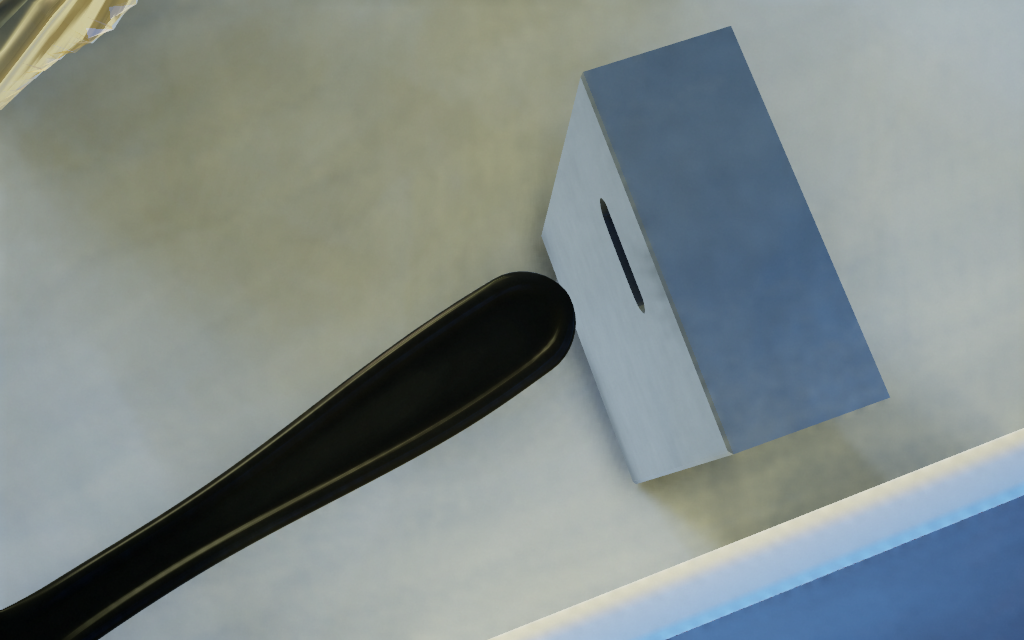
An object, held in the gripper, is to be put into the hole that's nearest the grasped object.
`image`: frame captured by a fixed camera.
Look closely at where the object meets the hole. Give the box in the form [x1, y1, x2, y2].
[190, 30, 800, 640]
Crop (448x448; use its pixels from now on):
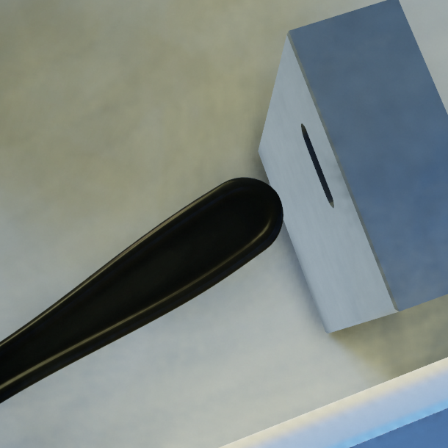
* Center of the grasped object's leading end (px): (276, 193)
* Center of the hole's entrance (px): (317, 165)
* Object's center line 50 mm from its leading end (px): (102, 309)
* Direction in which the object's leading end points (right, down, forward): [0.83, -0.55, 0.06]
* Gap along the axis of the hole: 11 mm
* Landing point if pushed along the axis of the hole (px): (318, 179)
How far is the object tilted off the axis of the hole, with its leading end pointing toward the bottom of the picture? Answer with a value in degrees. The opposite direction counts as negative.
-15.0
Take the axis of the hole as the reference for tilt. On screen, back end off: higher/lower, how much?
Lower, 15.0°
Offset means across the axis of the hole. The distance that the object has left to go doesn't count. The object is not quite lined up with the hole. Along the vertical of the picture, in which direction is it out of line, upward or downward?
Downward
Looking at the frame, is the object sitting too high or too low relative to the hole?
Too low
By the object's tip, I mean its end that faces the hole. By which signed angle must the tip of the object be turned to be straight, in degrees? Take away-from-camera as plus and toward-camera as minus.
+2.3°
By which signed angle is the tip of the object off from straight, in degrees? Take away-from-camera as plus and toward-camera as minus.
-2.3°
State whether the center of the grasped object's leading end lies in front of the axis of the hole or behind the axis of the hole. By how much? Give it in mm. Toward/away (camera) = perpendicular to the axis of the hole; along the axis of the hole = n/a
Behind, 3 mm
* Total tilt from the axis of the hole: 15.1°
